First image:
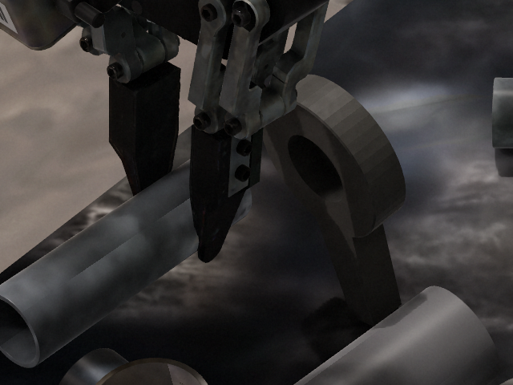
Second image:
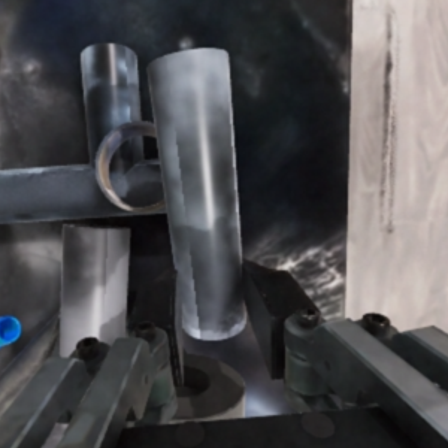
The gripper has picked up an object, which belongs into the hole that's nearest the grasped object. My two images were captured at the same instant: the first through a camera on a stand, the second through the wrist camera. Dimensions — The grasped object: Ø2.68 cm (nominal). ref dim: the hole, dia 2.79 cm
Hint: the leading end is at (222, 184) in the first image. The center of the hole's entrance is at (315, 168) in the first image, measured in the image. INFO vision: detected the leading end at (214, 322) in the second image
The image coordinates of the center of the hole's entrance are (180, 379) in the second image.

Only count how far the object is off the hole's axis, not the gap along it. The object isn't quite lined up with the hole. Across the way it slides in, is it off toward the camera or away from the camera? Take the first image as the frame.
away

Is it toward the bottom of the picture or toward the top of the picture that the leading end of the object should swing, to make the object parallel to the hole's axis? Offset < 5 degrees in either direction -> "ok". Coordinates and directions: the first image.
ok

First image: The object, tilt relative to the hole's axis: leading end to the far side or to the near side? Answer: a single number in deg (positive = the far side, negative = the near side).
14
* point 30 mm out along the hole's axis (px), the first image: (251, 217)
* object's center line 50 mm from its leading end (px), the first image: (120, 255)
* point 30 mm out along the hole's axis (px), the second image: (180, 316)
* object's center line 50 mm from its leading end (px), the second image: (202, 206)
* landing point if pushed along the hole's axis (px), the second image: (212, 387)
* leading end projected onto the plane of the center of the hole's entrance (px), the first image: (285, 137)
